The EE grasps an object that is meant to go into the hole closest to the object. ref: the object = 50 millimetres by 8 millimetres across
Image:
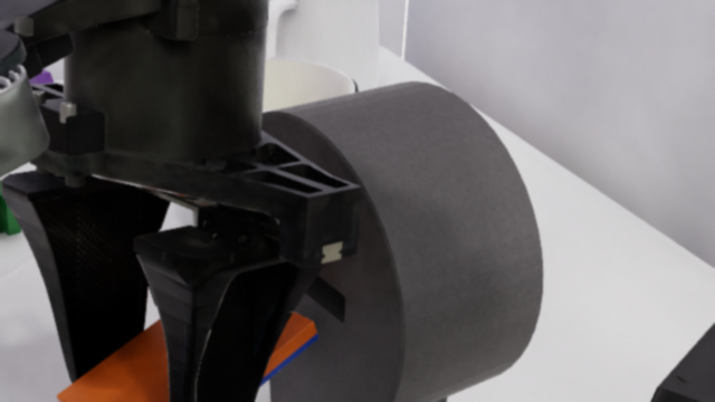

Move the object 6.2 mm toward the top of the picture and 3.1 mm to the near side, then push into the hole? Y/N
No. Tilt the object's tail end 18° toward the top of the picture, pivoting on its leading end. Roll it 5° clockwise, as seen from its tail end. Then make that move, and guide it straight in.
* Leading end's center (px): (267, 305)
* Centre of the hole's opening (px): (300, 275)
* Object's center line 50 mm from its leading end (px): (152, 394)
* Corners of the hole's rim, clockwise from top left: (259, 230), (345, 297), (344, 324), (259, 255)
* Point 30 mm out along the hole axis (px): (224, 299)
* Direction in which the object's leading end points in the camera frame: [0.68, -0.52, 0.52]
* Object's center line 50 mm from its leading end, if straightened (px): (132, 349)
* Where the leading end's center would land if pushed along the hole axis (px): (301, 293)
